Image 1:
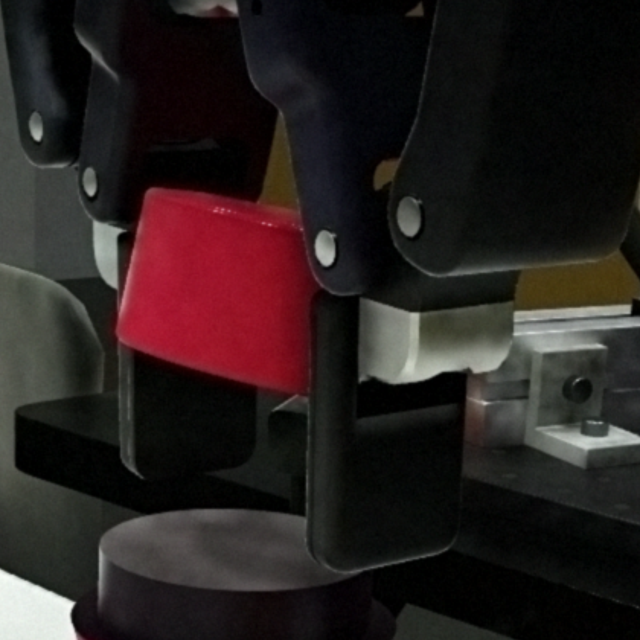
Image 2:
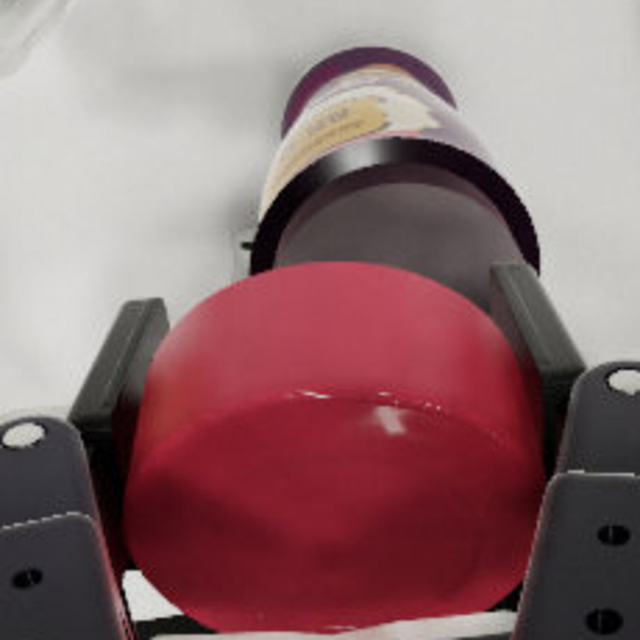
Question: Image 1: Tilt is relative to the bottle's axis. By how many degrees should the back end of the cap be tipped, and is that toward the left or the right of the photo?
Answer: 10°, toward the left.

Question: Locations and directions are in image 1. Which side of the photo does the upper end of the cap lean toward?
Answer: The right.

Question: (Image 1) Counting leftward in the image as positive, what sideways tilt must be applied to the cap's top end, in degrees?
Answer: 10°

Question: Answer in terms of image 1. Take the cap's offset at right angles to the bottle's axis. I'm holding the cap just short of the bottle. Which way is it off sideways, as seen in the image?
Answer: Right.

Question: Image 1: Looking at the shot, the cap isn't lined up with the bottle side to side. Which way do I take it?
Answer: Left

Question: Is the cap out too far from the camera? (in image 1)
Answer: No

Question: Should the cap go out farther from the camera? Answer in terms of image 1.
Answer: Yes

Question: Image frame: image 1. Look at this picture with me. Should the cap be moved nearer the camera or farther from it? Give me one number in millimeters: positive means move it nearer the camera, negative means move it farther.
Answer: -9.4 mm

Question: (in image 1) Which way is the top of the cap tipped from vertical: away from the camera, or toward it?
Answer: away

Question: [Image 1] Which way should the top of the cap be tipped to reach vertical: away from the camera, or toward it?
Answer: toward
